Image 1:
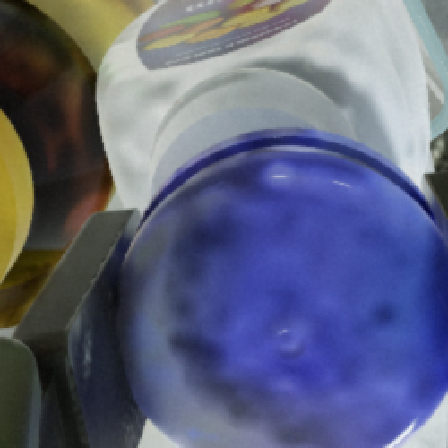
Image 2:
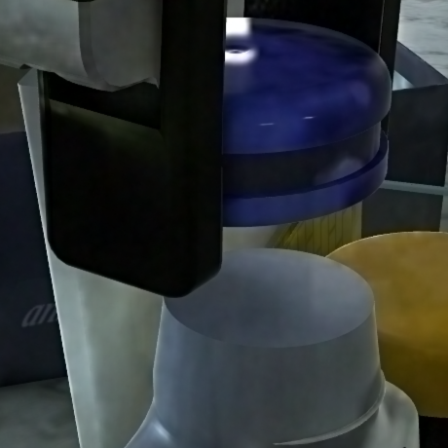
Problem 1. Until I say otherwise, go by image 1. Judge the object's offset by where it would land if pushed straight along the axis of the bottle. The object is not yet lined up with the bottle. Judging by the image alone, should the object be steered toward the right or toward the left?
Toward the left

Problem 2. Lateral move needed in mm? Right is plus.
-5.3 mm

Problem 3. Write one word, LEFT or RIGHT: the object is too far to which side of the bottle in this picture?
RIGHT

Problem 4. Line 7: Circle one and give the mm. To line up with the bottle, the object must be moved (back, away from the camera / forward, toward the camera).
Forward, toward the camera, 1.7 mm

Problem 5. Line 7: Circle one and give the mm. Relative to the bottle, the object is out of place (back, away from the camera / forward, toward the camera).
Back, away from the camera, 1.7 mm
